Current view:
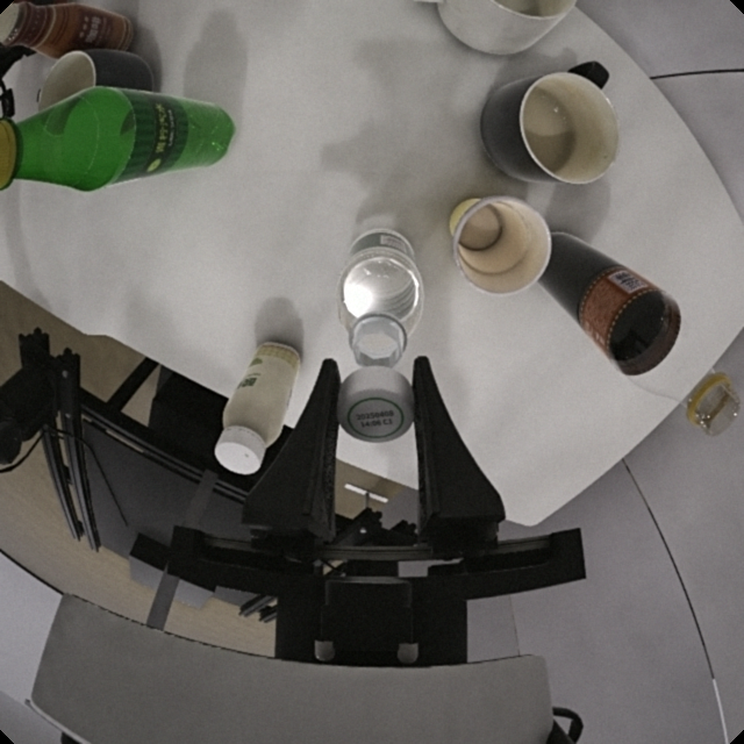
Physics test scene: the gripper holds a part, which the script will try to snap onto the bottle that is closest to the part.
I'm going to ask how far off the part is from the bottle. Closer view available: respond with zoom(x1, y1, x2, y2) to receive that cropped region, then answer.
zoom(300, 300, 440, 440)
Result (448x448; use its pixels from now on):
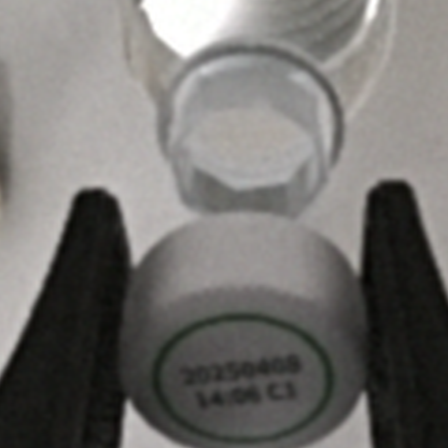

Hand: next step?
Tilt the part's back end 3 degrees toward the camera, pivoting on its leading end. Then push it straight on.

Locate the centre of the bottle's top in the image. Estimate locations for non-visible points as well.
(248, 169)

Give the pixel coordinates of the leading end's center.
(245, 305)

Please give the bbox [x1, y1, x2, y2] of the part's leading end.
[126, 210, 363, 389]

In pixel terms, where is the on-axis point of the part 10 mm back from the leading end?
(243, 358)

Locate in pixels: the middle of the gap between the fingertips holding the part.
(245, 222)

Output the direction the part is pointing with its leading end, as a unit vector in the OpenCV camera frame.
[0.03, -0.60, 0.80]

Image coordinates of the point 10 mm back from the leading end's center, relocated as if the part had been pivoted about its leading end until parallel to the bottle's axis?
(243, 355)
